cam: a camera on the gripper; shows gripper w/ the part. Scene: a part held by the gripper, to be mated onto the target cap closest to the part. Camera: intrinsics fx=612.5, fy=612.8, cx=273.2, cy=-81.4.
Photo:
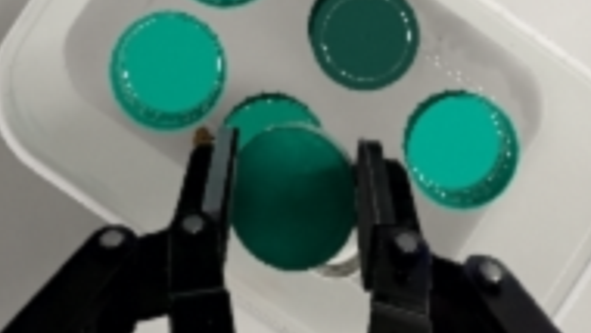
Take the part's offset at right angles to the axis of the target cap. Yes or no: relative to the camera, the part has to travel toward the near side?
Yes

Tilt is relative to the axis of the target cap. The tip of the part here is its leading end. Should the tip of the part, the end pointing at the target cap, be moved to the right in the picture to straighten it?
No

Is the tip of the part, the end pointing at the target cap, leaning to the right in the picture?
Yes

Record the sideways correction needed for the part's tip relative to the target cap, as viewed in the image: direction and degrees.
Left, 11°

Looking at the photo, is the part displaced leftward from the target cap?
No

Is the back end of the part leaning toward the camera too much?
Yes
